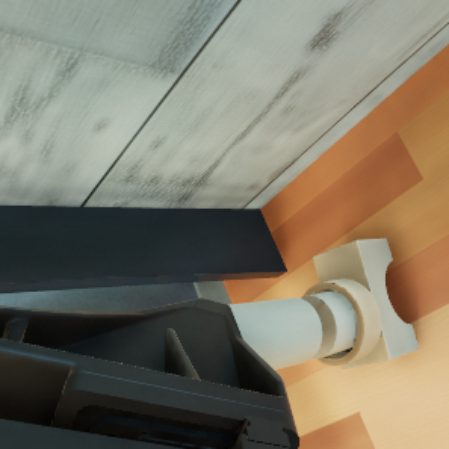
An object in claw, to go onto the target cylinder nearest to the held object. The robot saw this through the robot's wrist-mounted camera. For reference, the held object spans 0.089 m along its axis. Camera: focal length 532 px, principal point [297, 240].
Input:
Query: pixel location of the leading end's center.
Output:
[297, 330]
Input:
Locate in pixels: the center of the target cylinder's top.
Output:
[311, 327]
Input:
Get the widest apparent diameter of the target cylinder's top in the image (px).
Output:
64 px
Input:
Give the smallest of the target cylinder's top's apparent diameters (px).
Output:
47 px
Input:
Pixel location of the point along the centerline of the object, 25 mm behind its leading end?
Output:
[257, 337]
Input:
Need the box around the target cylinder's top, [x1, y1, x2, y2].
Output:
[287, 295, 336, 358]
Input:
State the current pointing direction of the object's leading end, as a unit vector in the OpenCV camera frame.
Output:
[0.65, 0.01, 0.76]
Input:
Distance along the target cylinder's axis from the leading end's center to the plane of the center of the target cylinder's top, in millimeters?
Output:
9.4 mm
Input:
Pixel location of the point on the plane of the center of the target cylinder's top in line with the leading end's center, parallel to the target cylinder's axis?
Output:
[310, 326]
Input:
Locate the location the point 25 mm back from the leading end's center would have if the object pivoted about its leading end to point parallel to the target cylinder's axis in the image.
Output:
[257, 340]
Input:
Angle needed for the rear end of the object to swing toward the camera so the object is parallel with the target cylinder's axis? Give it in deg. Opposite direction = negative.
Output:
-1
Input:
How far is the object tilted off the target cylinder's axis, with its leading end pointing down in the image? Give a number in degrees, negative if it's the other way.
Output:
3
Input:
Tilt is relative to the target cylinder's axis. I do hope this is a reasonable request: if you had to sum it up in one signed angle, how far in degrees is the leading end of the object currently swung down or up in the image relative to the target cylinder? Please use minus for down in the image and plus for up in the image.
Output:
-3°
